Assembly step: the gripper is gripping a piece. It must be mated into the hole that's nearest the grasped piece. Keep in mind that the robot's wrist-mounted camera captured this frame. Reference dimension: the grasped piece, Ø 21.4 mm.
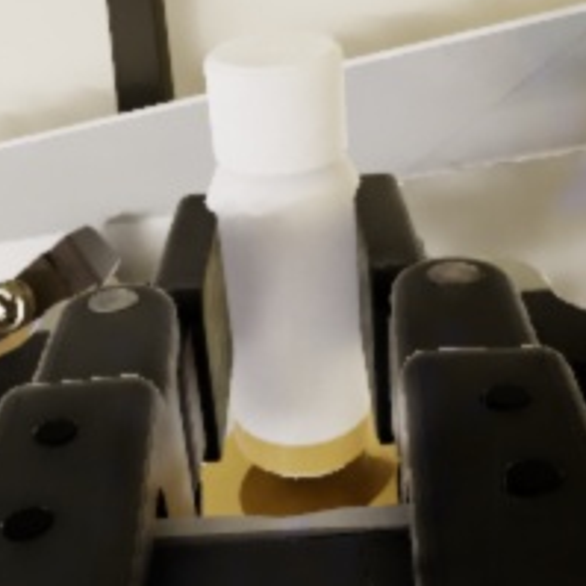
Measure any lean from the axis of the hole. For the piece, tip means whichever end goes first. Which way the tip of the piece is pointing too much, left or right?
It points too much to the left.
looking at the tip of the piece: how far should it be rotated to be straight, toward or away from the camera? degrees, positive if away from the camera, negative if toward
-7.1°
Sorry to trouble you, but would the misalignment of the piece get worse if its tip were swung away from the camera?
Yes
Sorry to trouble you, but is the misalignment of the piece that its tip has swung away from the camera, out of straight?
Yes
